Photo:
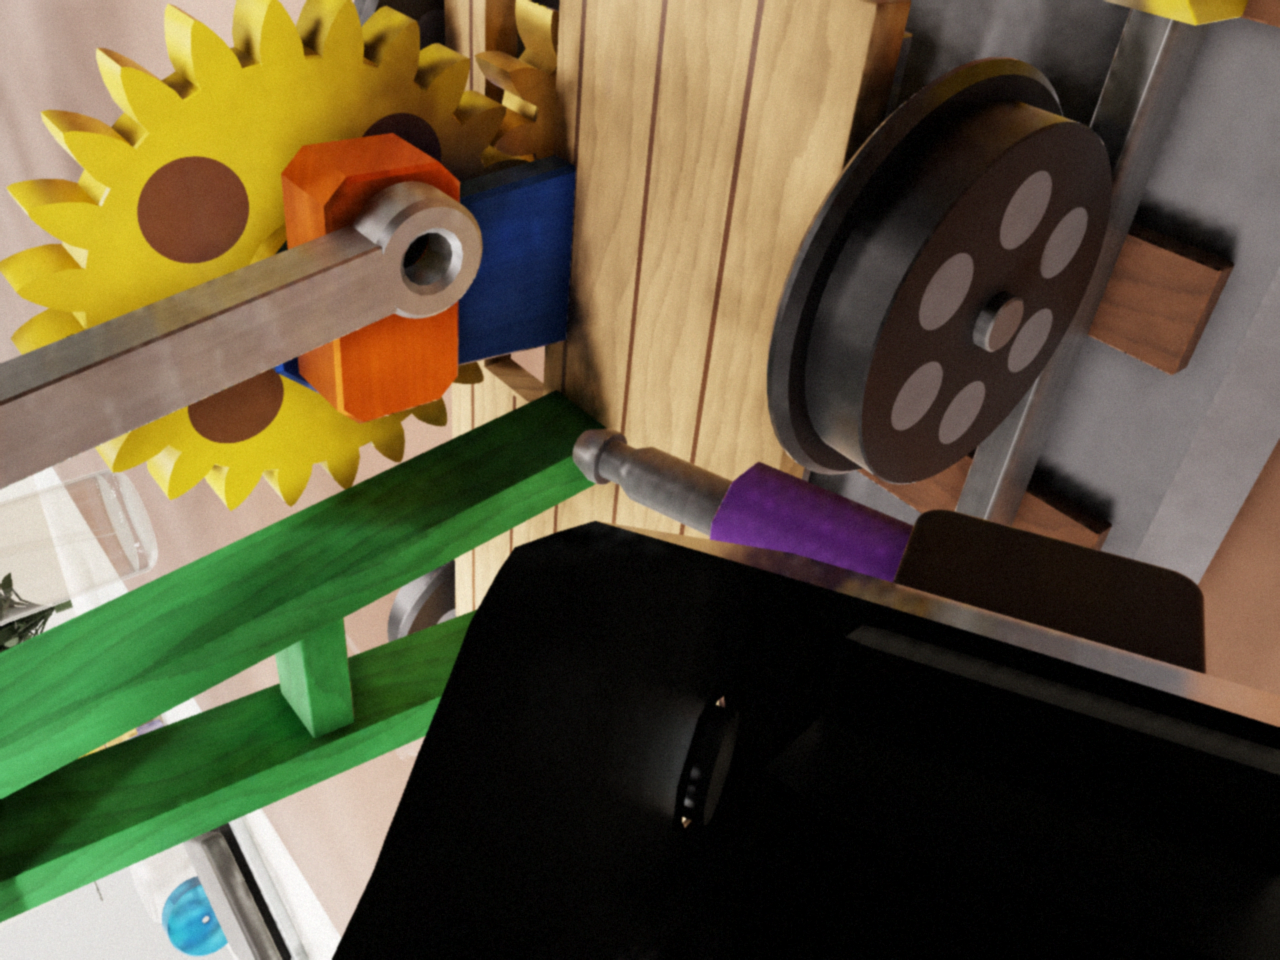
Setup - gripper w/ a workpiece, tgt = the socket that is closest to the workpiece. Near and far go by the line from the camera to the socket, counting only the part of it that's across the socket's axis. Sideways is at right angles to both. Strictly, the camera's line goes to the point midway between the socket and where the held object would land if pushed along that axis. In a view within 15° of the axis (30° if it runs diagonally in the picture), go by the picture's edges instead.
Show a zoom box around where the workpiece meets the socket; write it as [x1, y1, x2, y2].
[350, 120, 910, 680]
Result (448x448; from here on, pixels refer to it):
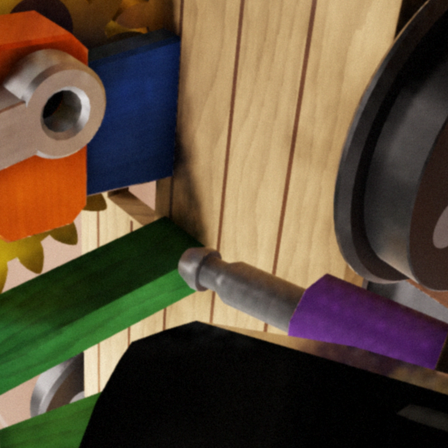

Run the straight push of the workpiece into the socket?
Not yet. Tilt the workpiece's back end 11 degrees down in the image and 6 degrees towards the camera, pivoting on its leading end. Move the workpiece 6.5 mm up in the image and 8.0 mm towards the camera. Then push it straight in.

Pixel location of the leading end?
[187, 261]

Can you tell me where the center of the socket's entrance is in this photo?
[65, 113]

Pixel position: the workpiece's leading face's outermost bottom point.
[178, 278]

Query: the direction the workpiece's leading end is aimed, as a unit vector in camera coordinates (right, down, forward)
[-0.80, -0.36, 0.47]

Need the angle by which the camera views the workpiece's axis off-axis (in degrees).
58 degrees

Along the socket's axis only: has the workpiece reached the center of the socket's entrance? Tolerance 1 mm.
no

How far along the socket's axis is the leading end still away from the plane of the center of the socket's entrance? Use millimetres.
28.2 mm

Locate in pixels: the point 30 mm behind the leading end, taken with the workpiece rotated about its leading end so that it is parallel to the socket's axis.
[349, 387]

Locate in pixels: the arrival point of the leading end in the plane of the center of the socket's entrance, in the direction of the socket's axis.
[73, 173]
